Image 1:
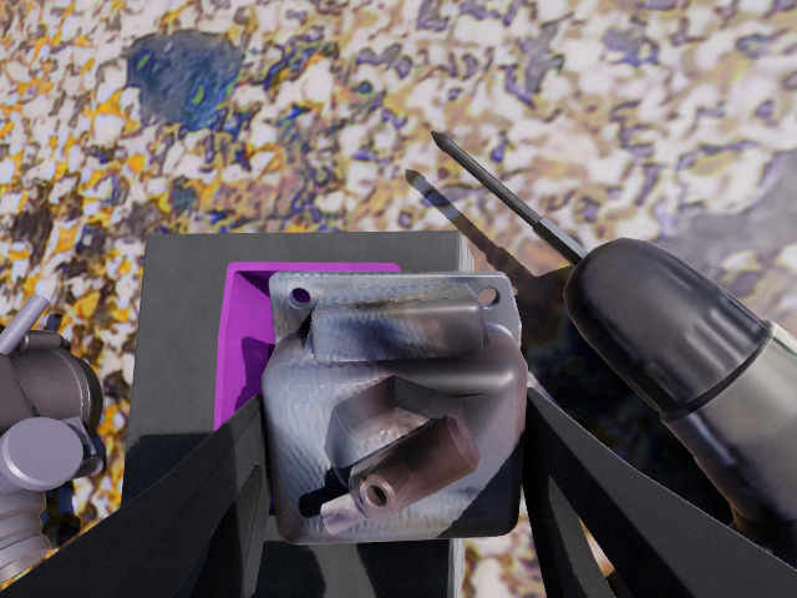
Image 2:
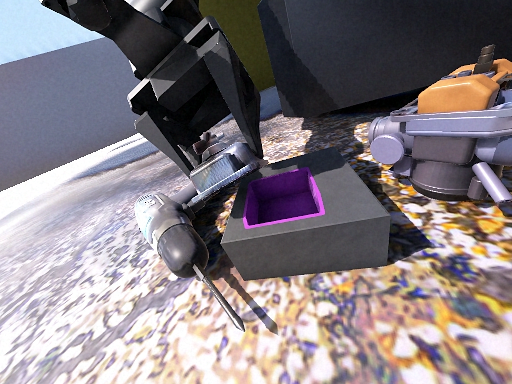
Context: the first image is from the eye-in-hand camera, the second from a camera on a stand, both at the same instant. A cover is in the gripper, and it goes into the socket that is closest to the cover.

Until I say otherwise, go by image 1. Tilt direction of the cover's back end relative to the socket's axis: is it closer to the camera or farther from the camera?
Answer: Closer
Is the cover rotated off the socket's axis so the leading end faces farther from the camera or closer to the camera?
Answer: Farther
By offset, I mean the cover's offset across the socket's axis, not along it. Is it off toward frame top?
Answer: No
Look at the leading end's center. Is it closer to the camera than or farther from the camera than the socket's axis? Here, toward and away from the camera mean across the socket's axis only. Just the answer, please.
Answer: Closer
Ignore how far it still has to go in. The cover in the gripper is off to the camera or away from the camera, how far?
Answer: To the camera, 31 mm.
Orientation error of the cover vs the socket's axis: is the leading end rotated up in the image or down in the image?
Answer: Up
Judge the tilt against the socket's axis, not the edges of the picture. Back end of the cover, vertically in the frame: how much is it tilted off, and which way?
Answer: 25°, down
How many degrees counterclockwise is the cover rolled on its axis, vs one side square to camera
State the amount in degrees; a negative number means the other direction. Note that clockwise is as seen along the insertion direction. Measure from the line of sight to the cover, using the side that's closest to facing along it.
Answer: -2
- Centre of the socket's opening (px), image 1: [309, 382]
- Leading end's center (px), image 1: [399, 402]
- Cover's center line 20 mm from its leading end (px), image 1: [400, 450]
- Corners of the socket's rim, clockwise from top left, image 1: [230, 270], [410, 272], [400, 511], [213, 486]
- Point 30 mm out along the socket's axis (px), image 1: [258, 390]
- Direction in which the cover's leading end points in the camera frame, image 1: [-0.01, -0.28, 0.96]
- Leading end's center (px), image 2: [235, 182]
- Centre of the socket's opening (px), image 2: [278, 193]
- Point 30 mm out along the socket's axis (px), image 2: [269, 163]
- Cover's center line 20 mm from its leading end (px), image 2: [224, 162]
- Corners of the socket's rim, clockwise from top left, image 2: [251, 182], [307, 167], [323, 212], [240, 227]
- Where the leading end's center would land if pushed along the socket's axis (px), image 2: [243, 200]
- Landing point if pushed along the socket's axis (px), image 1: [415, 394]
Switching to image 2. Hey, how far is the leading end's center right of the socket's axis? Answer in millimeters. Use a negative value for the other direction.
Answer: -32
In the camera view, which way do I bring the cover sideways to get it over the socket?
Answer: To the right
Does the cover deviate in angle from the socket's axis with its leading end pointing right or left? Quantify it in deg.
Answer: 8° right
